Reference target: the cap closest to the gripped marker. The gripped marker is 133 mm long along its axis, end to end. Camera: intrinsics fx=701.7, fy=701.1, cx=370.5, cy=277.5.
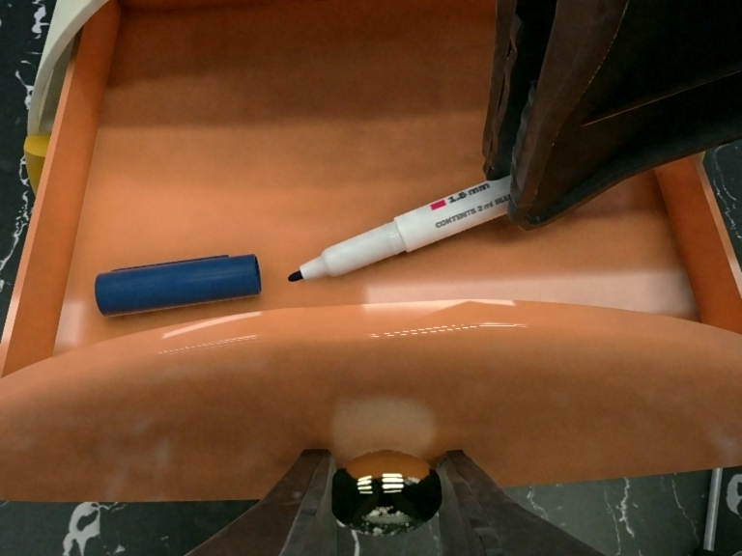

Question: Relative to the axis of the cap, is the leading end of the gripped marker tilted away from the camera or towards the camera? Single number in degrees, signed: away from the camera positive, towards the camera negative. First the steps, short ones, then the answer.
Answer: If it were straight, the gripped marker would be seen about 86° from end-on
It's seen about 79° from end-on
Its rear end leans 86 - 79 = 7° towards the camera, so its leading end points away from the camera
=> 7
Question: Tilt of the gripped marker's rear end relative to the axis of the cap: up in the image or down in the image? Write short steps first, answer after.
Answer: Leading end at [287, 279]
50 mm back along its center line: [462, 210]
If it were straight, that would be at [470, 255]
The difference has a component of 45.1 px up in the image
At about 3.73 px/mm, that's 45.1 / 3.73 = 12.1 mm
Its rear end leans asin(12.1 / 50) = 14° that way, so its leading end points down in the image
=> Up
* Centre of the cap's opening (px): [258, 274]
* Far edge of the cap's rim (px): [260, 274]
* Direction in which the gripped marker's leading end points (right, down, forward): [-0.93, 0.36, 0.08]
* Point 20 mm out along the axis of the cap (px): [333, 264]
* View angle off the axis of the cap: 84°
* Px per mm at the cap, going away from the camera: 0.4
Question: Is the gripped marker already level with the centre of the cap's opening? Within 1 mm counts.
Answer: No
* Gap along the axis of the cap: 7.3 mm
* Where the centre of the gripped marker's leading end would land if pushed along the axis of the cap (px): [260, 283]
